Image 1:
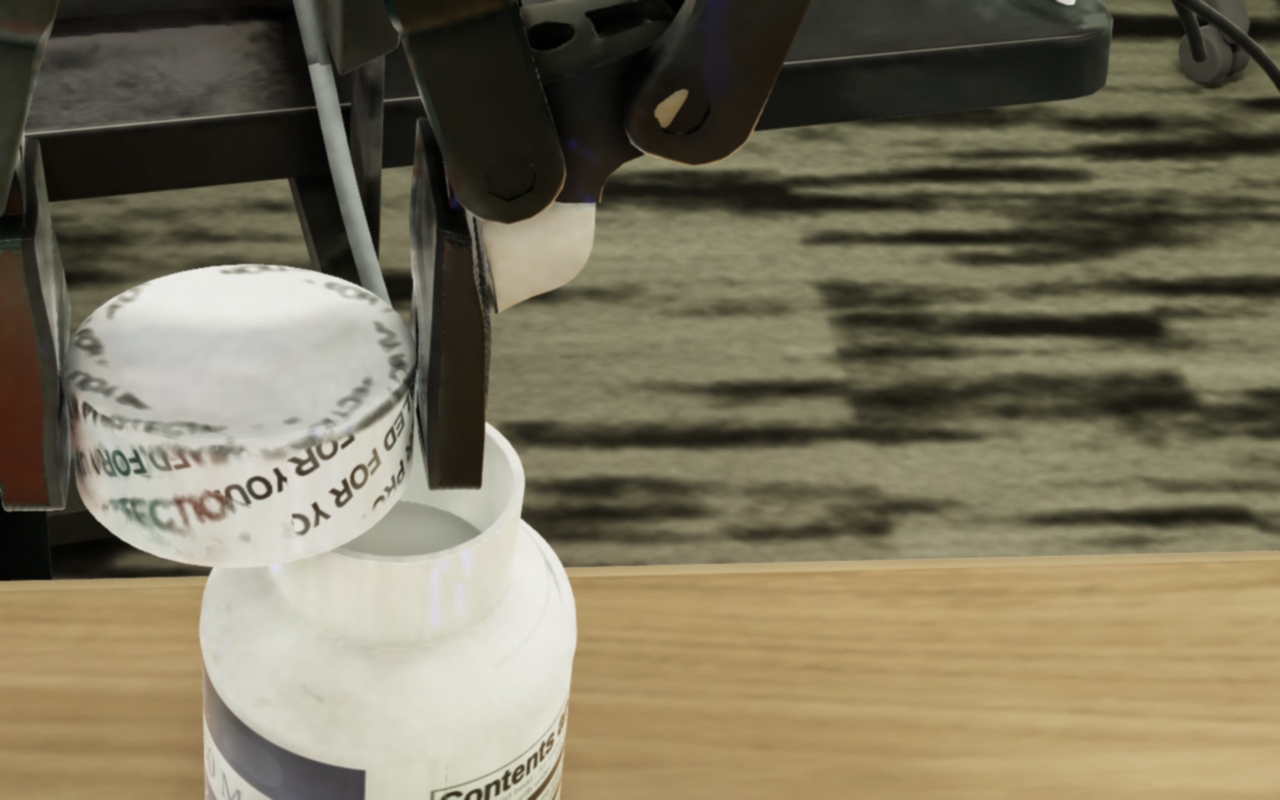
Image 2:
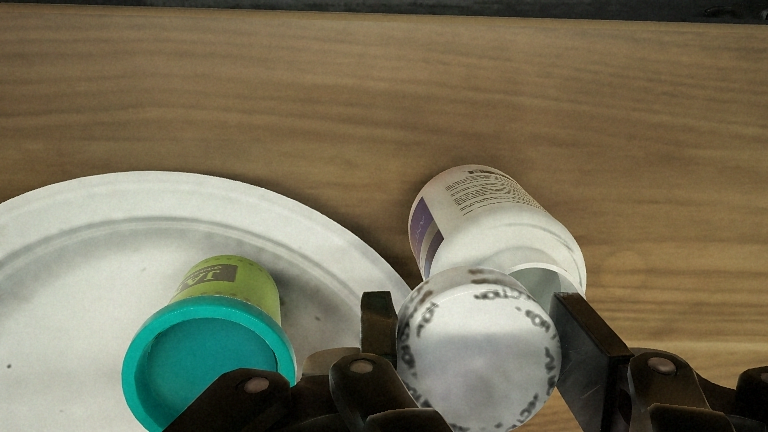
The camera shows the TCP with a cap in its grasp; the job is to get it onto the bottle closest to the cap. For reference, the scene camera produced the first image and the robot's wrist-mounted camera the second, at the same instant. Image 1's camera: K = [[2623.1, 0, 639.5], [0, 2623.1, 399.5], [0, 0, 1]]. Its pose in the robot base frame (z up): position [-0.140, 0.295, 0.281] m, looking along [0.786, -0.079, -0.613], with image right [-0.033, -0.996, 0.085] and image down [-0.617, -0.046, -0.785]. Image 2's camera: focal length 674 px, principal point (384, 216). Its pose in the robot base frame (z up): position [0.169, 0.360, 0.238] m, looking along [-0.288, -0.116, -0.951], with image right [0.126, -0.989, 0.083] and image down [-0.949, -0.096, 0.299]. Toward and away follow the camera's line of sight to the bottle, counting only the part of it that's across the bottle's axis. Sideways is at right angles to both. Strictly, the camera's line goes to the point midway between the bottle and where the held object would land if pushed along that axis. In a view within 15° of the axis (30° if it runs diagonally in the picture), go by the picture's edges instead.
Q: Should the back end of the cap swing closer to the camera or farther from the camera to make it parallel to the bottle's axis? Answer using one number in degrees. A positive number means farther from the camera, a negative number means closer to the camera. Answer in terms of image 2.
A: +5
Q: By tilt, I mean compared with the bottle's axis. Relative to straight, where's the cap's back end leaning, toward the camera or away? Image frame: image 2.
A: It's leaning toward the camera.
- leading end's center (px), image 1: (246, 475)
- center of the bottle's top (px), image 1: (395, 476)
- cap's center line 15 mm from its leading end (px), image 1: (241, 365)
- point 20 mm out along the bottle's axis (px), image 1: (400, 340)
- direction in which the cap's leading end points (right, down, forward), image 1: [-0.05, 0.83, 0.55]
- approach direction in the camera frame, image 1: [-0.08, 0.79, 0.61]
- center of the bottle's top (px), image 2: (530, 317)
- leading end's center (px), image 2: (466, 334)
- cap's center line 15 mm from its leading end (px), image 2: (477, 359)
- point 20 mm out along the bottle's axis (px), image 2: (555, 355)
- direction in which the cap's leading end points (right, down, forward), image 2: [-0.06, -0.22, 0.97]
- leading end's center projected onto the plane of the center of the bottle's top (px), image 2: (463, 329)
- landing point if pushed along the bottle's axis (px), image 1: (246, 495)
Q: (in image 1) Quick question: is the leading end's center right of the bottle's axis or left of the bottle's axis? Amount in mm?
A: left, 17.3 mm
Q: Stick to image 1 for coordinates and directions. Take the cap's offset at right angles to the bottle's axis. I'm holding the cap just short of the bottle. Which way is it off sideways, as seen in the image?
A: Left.
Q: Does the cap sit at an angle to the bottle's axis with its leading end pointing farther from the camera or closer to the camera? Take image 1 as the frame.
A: closer
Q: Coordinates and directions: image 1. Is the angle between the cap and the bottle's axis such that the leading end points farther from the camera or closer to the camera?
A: closer
